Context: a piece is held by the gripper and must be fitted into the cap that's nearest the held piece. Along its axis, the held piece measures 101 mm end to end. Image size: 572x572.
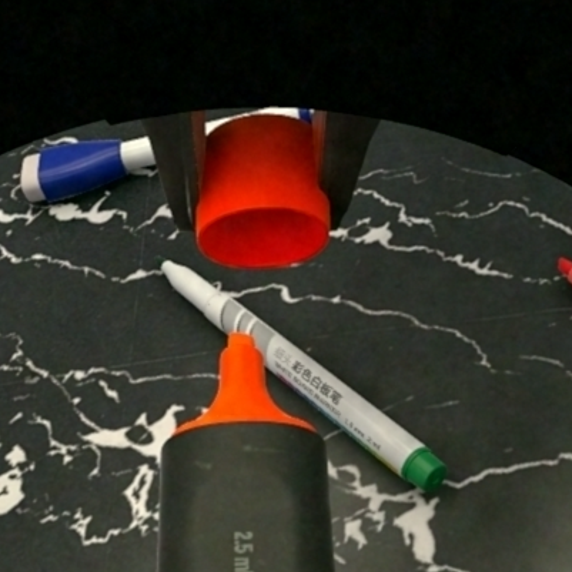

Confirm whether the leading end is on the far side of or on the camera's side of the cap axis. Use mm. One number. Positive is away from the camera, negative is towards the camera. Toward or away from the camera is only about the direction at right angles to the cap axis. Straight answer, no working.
-2
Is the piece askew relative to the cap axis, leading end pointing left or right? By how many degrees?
left, 1 degree
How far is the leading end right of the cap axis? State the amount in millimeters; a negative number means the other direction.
-4
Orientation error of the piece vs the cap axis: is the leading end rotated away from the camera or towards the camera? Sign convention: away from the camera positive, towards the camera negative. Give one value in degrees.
+1
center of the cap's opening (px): (263, 238)
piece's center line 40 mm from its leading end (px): (244, 517)
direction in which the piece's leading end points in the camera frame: [0.00, -0.73, 0.68]
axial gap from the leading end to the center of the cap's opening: 27 mm
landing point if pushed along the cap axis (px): (241, 230)
